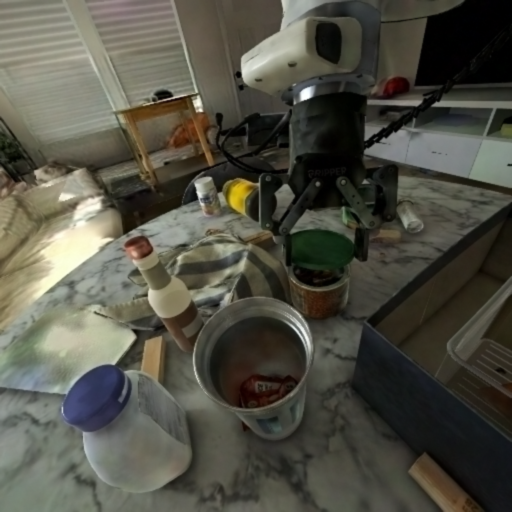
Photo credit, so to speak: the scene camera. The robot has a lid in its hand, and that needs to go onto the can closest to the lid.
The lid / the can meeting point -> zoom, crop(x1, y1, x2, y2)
crop(260, 200, 370, 310)
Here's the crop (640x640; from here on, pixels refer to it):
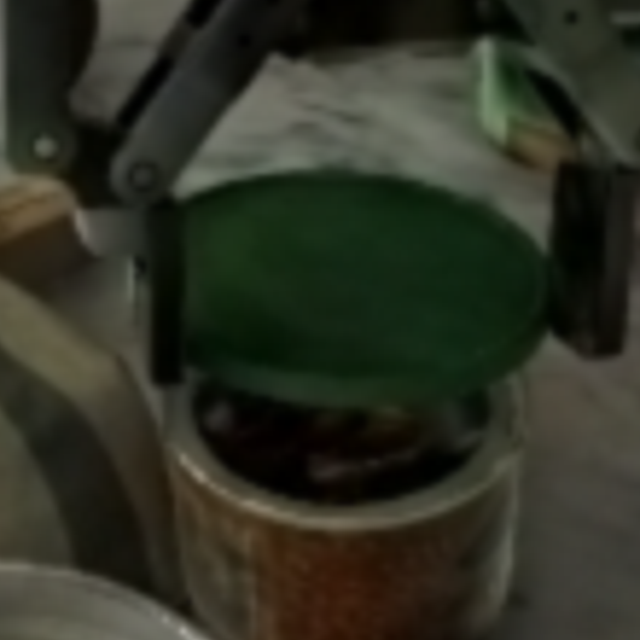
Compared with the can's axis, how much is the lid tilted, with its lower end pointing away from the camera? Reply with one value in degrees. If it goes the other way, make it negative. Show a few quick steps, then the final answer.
If it were straight, the lid would be seen about 52° from end-on
It's seen about 59° from end-on
Its back end leans 59 - 52 = 7° away from the camera, so its lower end points toward the camera
=> -7
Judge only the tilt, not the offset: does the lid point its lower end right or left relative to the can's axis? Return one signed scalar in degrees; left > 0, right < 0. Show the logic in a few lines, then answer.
Lower end at (334, 288)
10 mm back along its center line: (337, 249)
If it were straight, that would be at (333, 252)
The difference has a component of 3.9 px right
At about 4.67 px/mm, that's 3.9 / 4.67 = 0.8 mm
Its back end leans asin(0.8 / 10) = 5° that way, so its lower end points left
=> 5
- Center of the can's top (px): (338, 388)
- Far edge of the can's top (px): (336, 278)
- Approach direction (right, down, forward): [0.17, 0.77, 0.61]
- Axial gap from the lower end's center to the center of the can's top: 29.5 mm
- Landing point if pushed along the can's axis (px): (335, 386)
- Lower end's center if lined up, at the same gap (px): (336, 290)
